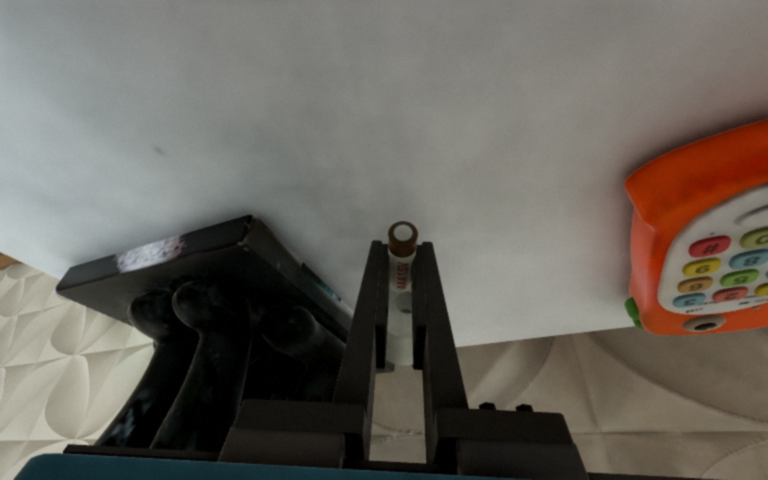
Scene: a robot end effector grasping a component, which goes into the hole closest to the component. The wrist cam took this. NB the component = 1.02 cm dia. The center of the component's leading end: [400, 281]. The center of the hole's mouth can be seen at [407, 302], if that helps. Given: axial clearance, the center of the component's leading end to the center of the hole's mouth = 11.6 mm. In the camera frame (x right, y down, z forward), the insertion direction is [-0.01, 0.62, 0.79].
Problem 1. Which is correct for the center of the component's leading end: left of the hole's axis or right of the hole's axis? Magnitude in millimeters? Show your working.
Leading end at [400, 281], hole at [407, 302]
Gap along the axis ≈ 11.6 mm
Pushed straight in, it lands at [399, 294]
Its miss has a component of 8.9 px left
Scale that way ≈ 2.14 px/mm
Offset = 8.9 / 2.14 = 4.2 mm
Answer: 4.2 mm left
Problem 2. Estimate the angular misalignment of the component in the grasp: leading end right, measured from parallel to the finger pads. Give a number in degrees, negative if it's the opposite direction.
0
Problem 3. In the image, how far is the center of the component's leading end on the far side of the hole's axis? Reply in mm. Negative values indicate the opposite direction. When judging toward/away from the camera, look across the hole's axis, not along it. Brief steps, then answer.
Leading end at [400, 281], hole at [407, 302]
Gap along the axis ≈ 11.6 mm
Pushed straight in, it lands at [399, 294]
Its miss has a component of 6.5 px away from the camera
Scale that way ≈ 1.9 px/mm
Offset = 6.5 / 1.9 = 3.4 mm
Answer: +3.4
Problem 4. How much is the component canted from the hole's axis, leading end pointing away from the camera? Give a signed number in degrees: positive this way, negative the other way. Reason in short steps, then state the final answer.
If it were straight, the component would be seen about 31° from end-on
It's seen about 23° from end-on
Its tail end leans 31 - 23 = 8° toward the camera, so its leading end points away from the camera
Answer: +8
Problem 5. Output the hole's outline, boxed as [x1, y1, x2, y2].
[395, 291, 419, 313]
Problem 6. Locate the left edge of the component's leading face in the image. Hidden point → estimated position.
[388, 280]
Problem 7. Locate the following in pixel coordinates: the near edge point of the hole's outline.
[406, 313]
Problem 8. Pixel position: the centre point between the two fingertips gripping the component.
[401, 265]
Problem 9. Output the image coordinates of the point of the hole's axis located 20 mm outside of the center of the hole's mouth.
[410, 279]
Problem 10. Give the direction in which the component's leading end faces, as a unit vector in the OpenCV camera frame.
[0.02, 0.49, 0.87]
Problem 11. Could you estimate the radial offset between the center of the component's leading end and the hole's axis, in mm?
5.4
